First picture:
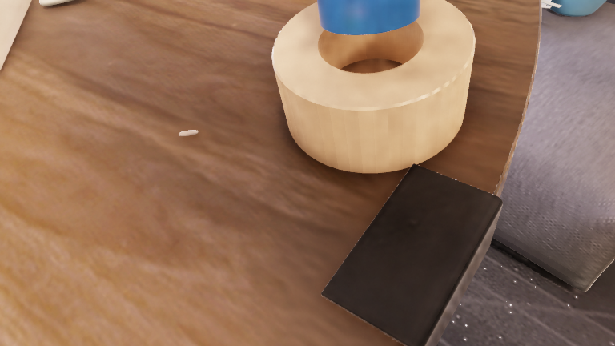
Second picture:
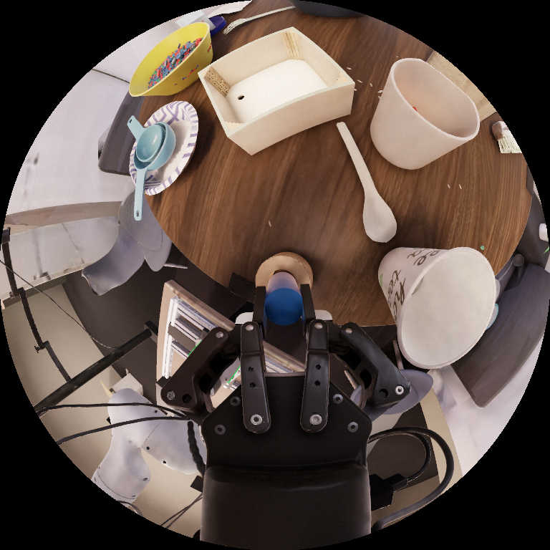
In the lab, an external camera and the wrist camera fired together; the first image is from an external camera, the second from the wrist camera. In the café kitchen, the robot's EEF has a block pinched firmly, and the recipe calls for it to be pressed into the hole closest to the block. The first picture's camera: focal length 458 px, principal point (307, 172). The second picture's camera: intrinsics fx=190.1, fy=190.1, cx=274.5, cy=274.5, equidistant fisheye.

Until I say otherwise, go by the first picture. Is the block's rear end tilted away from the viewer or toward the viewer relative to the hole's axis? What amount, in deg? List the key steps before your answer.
If it were straight, the block would be seen about 57° from end-on
It's seen about 72° from end-on
Its rear end leans 72 - 57 = 15° away from the viewer, so its leading end points toward the viewer
Answer: 15° away

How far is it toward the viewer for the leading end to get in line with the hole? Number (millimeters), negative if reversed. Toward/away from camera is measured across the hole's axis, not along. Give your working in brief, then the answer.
The first picture: leading end at (369, 17), hole at (369, 39)
The second picture: leading end at (282, 286), hole at (282, 284)
Let g be the gap along the axis, d the offset away from the first picture's camera, and s the offset to the right in the first picture
s ≈ 0.2 mm
In the first picture it looks 6.2 mm out along the axis: 0.82 g + 0.57 d = 6.2
In the second picture it looks 1.4 mm out along the axis: 0.38 g - 0.67 d + 0.64 s = 1.4
Solving: g = 6.4 mm, d = 1.7 mm
Answer: 1.7

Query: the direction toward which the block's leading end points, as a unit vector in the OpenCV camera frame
[0.13, 0.81, 0.58]

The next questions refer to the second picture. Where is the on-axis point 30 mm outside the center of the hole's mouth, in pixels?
(274, 293)

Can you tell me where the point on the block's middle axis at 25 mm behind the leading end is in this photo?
(282, 293)

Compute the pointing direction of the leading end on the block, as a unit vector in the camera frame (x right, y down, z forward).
[0.01, -0.21, 0.98]

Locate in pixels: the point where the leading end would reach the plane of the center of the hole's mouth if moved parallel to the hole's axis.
(283, 284)

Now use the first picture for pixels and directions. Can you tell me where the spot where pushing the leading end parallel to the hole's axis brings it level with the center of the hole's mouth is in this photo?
(370, 36)

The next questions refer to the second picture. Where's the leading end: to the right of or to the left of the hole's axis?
right

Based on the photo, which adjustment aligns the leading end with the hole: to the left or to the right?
left
